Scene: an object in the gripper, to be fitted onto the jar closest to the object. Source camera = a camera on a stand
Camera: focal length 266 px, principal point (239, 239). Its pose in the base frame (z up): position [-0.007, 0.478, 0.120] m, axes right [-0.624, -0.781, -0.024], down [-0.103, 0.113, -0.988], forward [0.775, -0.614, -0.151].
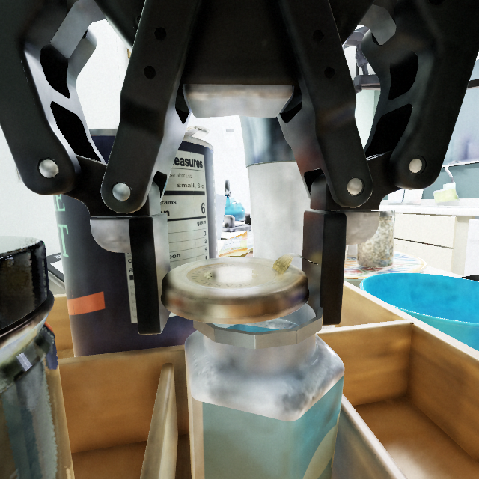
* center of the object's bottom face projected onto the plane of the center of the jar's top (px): (235, 299)

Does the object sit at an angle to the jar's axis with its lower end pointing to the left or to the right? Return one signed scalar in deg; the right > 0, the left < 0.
0

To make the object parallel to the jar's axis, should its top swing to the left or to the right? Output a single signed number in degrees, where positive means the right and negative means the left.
0

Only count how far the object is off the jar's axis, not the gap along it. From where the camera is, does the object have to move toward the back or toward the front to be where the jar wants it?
front

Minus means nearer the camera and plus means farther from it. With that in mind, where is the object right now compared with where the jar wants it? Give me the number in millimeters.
+2.9 mm

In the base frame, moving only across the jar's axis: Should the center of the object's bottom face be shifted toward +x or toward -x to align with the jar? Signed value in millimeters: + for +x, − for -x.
-6.9

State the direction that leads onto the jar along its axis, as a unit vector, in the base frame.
[0.00, 0.00, -1.00]

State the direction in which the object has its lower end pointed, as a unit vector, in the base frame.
[0.01, 0.00, -1.00]
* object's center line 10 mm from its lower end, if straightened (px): (234, 263)
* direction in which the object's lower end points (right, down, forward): [0.02, 0.99, 0.16]
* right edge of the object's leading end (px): (307, 290)
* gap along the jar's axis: 3.0 mm
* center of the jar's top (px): (256, 302)
